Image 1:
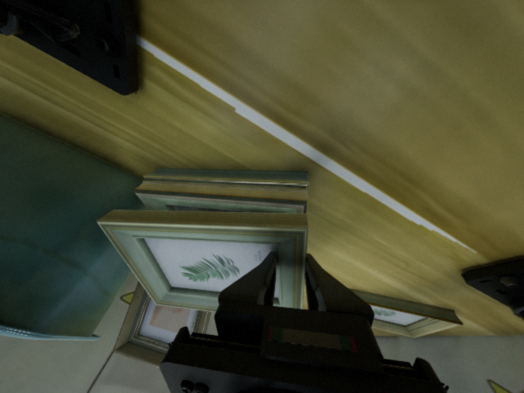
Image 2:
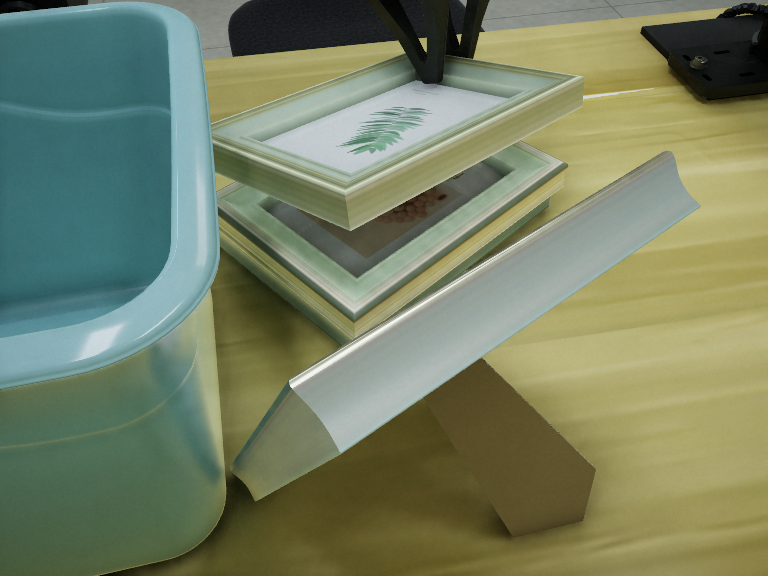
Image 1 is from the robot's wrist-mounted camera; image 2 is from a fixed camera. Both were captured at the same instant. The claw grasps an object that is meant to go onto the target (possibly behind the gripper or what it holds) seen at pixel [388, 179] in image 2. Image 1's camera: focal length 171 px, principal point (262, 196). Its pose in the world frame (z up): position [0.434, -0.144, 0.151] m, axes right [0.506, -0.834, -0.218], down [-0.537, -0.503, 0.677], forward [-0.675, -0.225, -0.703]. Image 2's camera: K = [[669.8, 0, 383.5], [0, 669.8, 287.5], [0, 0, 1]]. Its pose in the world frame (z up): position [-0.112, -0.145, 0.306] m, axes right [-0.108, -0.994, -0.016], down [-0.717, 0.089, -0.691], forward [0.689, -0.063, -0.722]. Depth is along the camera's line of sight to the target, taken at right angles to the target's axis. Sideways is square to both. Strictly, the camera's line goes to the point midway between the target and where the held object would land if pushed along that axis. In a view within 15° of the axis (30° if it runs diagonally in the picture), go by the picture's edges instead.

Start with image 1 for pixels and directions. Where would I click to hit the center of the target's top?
(226, 237)

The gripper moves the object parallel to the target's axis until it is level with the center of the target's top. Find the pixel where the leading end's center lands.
(227, 238)

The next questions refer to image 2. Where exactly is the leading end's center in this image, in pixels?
(390, 135)

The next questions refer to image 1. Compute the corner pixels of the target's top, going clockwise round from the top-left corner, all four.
(132, 191), (306, 204), (300, 274), (184, 254)

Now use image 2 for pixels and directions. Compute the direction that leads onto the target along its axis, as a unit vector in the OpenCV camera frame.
[0.02, 0.69, 0.72]

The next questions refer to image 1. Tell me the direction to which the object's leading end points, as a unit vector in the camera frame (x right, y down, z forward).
[0.15, -0.51, 0.85]

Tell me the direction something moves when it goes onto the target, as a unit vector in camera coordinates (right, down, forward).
[0.22, -0.68, 0.70]

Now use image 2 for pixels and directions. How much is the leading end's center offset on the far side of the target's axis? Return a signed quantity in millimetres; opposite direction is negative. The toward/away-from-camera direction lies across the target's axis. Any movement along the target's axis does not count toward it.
0

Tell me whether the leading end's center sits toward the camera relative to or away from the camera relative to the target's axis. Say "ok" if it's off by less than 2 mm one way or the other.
ok

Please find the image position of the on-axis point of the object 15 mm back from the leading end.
(388, 111)

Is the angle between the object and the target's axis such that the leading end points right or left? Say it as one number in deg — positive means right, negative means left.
5

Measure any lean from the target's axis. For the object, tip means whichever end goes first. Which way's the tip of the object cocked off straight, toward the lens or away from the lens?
Toward

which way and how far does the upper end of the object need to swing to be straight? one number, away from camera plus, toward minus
-13°

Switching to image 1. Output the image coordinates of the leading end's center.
(216, 262)

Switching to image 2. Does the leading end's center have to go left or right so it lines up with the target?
Left

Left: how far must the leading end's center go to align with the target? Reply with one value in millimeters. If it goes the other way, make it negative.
1

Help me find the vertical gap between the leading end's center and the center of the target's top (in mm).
33 mm

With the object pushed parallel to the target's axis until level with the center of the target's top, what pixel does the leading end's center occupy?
(391, 178)

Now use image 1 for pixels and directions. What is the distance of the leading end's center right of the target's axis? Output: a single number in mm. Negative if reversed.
2

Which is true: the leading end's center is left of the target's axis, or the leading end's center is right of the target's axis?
Right
